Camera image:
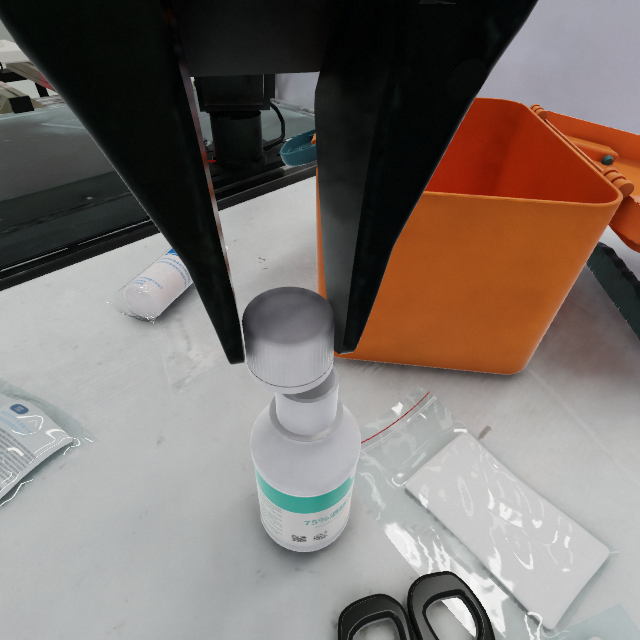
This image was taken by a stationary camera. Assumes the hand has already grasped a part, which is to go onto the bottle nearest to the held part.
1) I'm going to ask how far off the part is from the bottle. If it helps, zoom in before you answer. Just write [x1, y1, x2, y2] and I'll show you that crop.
[220, 310, 400, 490]
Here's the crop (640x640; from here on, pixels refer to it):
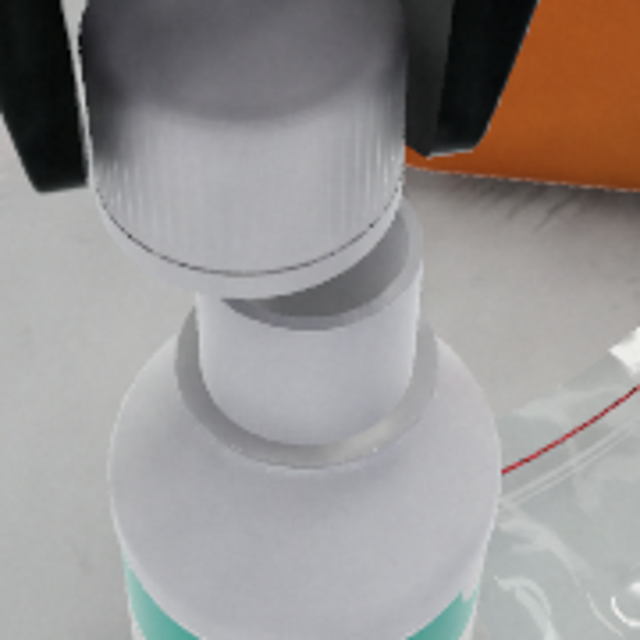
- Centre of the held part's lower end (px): (249, 174)
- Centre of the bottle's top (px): (309, 238)
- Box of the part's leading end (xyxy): [96, 67, 402, 299]
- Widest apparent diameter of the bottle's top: 228 px
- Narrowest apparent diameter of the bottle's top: 172 px
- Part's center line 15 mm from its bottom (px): (245, 58)
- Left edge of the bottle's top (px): (192, 239)
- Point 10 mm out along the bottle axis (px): (310, 167)
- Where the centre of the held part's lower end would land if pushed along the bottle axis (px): (251, 263)
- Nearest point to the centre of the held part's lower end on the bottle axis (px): (310, 149)
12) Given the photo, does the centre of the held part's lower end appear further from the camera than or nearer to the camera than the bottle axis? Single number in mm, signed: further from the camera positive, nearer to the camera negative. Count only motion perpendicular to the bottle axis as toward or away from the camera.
-3.2
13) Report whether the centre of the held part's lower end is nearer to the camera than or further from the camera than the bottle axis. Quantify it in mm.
3.2 mm nearer
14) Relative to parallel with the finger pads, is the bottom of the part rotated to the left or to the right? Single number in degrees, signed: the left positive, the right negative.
0
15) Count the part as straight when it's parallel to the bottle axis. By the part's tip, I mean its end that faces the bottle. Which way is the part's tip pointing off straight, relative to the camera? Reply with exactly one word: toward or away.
away
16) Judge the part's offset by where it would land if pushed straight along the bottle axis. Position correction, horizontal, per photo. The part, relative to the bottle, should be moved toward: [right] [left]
Right
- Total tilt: 3 degrees
